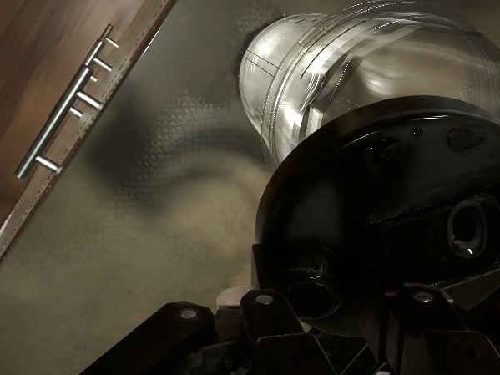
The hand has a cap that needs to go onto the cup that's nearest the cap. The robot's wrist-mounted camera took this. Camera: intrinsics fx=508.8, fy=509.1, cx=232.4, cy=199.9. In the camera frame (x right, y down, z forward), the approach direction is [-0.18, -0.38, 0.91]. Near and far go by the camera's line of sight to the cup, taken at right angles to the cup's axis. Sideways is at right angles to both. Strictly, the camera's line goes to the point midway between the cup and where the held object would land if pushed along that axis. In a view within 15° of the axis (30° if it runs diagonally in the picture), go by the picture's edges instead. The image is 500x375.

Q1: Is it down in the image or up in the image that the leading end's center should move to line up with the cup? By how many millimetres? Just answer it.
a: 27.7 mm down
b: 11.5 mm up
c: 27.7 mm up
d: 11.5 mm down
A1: c
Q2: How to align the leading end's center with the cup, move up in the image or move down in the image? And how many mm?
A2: 27.7 mm up
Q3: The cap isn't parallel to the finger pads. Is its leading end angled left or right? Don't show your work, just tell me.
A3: left
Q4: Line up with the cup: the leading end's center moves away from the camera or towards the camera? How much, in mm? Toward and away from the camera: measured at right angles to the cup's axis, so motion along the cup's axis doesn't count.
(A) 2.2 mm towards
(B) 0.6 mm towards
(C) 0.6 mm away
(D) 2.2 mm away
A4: D
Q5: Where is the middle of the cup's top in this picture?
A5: (423, 150)
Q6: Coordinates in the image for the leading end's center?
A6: (389, 221)
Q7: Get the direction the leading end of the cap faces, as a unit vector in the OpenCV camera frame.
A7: [-0.07, -0.57, 0.82]
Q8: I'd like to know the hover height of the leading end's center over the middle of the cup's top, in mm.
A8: 14.4
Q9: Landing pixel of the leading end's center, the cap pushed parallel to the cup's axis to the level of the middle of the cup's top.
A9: (372, 206)
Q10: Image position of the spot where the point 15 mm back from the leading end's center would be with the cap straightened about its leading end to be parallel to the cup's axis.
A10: (409, 240)
